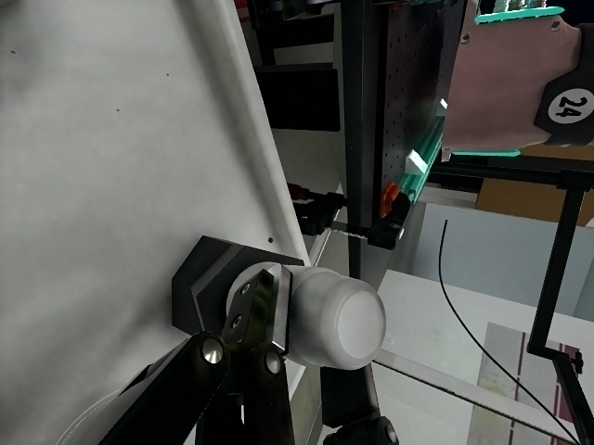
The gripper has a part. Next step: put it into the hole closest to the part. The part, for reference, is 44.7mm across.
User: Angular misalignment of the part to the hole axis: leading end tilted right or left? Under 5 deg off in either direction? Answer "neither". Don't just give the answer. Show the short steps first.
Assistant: Leading end at x=266, y=304
50 mm back along its center line: x=324, y=316
If it were straight, that would be at x=306, y=330
The difference has a component of 19.4 px right
At about 2.33 px/mm, that's 19.4 / 2.33 = 8.3 mm
Its tail end leans asin(8.3 / 50) = 10° that way, so its leading end points left
=> Left
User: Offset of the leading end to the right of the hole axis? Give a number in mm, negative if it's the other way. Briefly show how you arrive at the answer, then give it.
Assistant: Leading end at x=266, y=304, hole at x=262, y=308
Gap along the axis ≈ 3.9 mm
Pushed straight in, it lands at x=263, y=302
Its miss has a component of 1.8 px right
Scale that way ≈ 1.79 px/mm
Offset = 1.8 / 1.79 = 1.0 mm
=> 1.0
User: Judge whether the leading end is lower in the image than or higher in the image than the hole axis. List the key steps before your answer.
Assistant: Leading end at x=266, y=304, hole at x=262, y=308
Gap along the axis ≈ 3.9 mm
Pushed straight in, it lands at x=263, y=302
Its miss has a component of 5.5 px toward the top of the picture
Scale that way ≈ 1.87 px/mm
Offset = 5.5 / 1.87 = 2.9 mm
=> Higher
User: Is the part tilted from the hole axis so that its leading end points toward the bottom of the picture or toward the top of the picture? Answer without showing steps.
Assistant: Down
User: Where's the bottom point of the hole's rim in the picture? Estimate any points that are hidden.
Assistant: x=261, y=351
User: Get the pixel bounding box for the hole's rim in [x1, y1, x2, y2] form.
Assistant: [219, 266, 300, 351]
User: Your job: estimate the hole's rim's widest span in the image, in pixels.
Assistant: 88
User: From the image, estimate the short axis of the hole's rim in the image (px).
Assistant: 78
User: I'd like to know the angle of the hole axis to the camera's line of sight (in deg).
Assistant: 21
